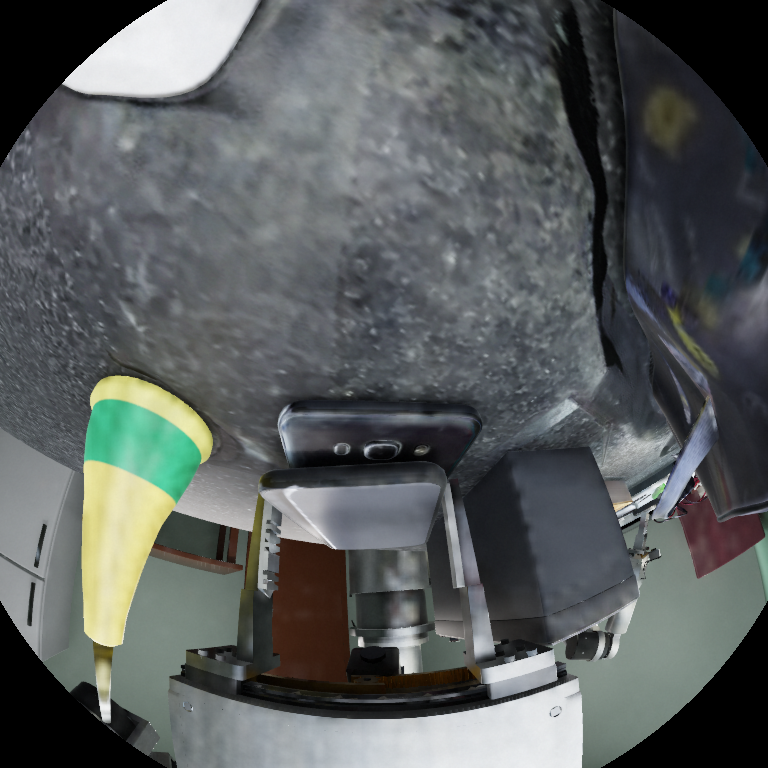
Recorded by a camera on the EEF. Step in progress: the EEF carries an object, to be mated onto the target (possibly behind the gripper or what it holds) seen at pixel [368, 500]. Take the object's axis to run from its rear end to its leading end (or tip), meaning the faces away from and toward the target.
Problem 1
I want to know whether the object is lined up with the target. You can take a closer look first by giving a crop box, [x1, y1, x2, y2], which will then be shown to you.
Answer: [140, 230, 560, 650]
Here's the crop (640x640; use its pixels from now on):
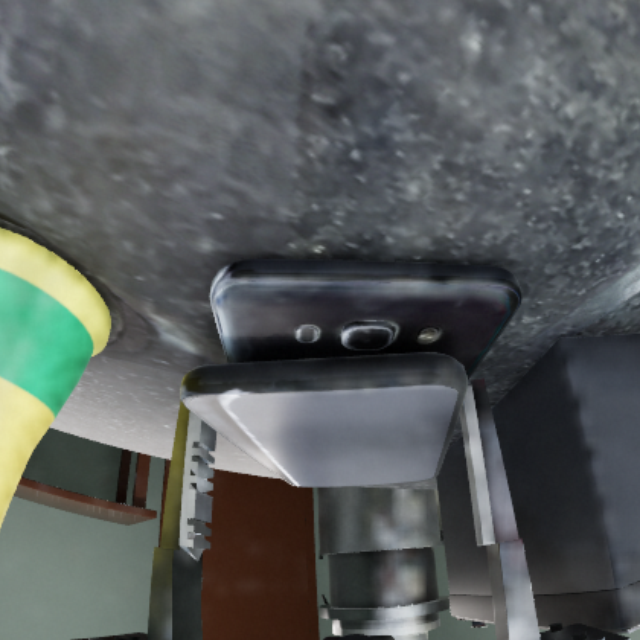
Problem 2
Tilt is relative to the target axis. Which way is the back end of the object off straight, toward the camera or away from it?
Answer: Away from the camera, by 2°.
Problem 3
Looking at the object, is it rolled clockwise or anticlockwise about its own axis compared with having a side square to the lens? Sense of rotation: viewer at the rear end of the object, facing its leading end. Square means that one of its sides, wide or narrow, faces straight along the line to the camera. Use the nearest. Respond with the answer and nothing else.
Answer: anticlockwise
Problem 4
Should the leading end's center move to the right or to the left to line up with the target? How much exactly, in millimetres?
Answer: 0.8 mm right
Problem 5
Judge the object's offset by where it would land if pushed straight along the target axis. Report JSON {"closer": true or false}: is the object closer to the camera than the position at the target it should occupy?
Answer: {"closer": false}
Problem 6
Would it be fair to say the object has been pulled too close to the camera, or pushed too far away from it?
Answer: pushed
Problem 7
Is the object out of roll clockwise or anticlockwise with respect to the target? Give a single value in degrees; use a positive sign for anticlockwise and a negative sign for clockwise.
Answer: 12
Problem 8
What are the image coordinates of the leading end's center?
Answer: x=347, y=434
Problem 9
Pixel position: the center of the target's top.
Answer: x=348, y=412
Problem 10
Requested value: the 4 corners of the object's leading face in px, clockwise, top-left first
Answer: x=173, y=358, x=463, y=341, x=433, y=463, x=295, y=471
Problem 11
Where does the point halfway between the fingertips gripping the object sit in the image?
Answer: x=329, y=403
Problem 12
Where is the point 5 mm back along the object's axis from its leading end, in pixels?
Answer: x=347, y=446
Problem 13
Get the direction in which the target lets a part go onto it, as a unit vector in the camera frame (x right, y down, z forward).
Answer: [-0.07, -0.74, 0.66]
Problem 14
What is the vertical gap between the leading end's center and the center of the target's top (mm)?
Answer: 4.0
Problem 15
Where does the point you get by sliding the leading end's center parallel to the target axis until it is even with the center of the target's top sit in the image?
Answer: x=346, y=424
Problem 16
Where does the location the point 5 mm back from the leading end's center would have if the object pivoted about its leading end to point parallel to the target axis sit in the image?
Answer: x=347, y=446
